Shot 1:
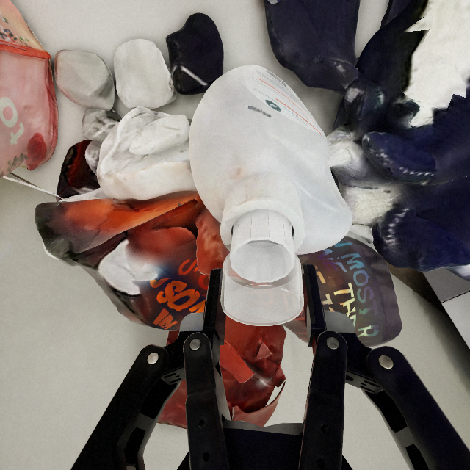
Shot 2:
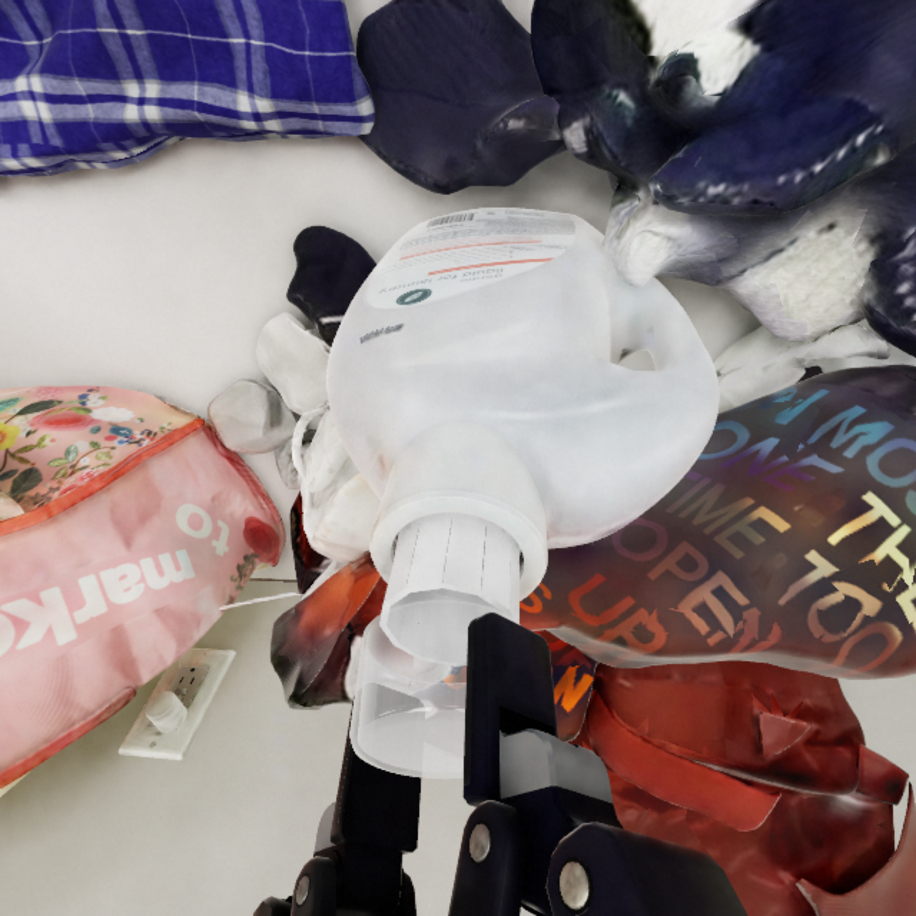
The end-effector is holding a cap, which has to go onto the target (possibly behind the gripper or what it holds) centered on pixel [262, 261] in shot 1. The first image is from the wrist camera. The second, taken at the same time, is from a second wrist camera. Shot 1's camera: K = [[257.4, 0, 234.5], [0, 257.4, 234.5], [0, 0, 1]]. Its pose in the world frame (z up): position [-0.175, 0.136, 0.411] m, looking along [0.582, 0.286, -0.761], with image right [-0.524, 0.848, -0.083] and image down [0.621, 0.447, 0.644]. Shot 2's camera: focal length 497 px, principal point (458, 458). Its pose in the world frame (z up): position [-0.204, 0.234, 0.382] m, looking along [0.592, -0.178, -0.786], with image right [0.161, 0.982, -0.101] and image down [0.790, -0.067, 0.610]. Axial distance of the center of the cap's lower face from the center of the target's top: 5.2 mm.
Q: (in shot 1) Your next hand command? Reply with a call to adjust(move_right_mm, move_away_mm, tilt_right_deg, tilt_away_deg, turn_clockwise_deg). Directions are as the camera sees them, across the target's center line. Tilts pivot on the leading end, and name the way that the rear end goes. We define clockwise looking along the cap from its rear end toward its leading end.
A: adjust(0.4, -0.3, -1, -6, 0)
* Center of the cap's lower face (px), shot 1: (261, 268)
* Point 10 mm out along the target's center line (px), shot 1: (262, 274)
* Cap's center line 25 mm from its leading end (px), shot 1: (262, 306)
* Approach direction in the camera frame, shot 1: [0.08, -0.64, 0.76]
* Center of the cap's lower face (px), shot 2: (446, 646)
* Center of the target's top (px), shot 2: (448, 628)
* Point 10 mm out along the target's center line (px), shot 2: (444, 661)
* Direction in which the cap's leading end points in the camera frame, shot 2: [0.02, -0.66, 0.75]
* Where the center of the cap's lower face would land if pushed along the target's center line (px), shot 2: (448, 629)
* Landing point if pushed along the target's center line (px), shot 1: (261, 262)
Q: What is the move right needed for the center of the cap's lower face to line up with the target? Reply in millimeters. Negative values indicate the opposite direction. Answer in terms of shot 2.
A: 0.0
